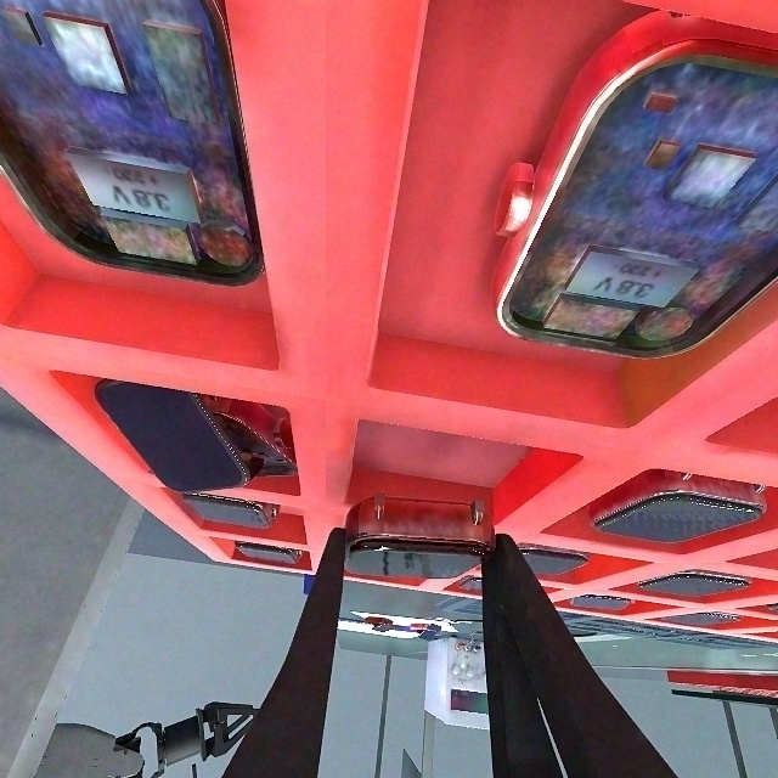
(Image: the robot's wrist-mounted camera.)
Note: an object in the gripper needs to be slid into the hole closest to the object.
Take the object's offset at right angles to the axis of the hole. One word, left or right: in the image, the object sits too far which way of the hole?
left
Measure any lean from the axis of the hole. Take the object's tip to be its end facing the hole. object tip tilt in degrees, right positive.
-5
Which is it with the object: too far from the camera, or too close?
Too close to the camera, 5.2 mm.
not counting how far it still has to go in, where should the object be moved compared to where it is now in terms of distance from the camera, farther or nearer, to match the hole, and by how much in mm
farther, 5.2 mm
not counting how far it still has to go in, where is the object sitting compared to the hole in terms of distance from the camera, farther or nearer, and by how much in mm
nearer, 5.2 mm
